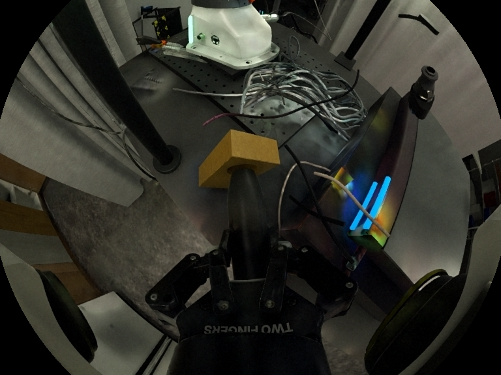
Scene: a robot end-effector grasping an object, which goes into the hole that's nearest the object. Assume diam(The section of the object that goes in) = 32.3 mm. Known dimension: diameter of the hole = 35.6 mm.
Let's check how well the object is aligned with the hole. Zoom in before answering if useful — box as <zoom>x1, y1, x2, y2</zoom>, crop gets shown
<zoom>160, 90, 340, 270</zoom>
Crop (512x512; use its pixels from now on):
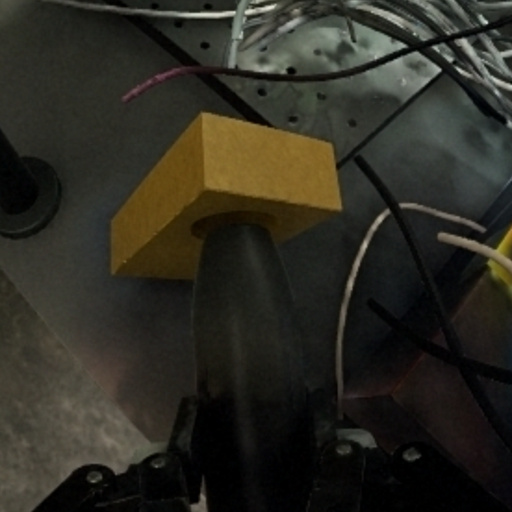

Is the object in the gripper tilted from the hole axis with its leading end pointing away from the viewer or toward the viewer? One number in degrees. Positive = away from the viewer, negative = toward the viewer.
-1

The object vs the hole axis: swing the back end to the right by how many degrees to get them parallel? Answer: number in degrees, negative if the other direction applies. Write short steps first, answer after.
Leading end at (236, 232)
50 mm back along its center line: (248, 364)
If it were straight, that would be at (247, 364)
The difference has a component of 1.7 px to the right
At about 2.8 px/mm, that's 1.7 / 2.8 = 0.6 mm
Its back end leans asin(0.6 / 50) = 1° that way, so its leading end points to the left
Final answer: -1
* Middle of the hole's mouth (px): (235, 227)
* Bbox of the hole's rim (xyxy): [189, 210, 281, 242]
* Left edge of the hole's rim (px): (189, 231)
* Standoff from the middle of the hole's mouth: 2.6 mm
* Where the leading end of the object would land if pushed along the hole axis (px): (236, 225)
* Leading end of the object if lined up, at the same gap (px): (235, 234)
